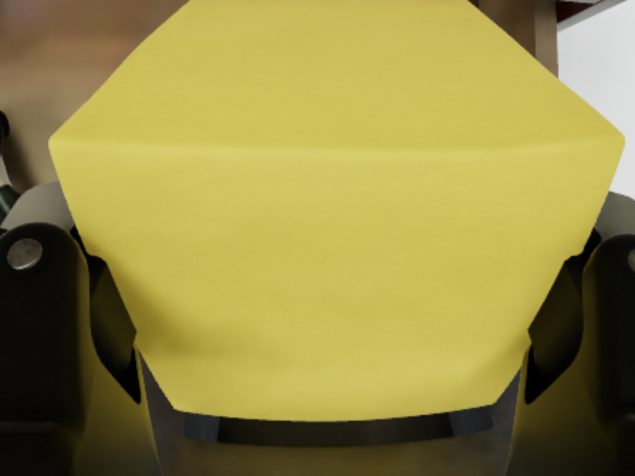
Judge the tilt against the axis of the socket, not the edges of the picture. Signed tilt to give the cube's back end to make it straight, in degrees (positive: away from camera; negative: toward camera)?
+7°

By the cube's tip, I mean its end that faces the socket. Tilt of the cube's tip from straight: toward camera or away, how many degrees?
Away, 7°

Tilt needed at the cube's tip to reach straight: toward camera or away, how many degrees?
Toward, 7°
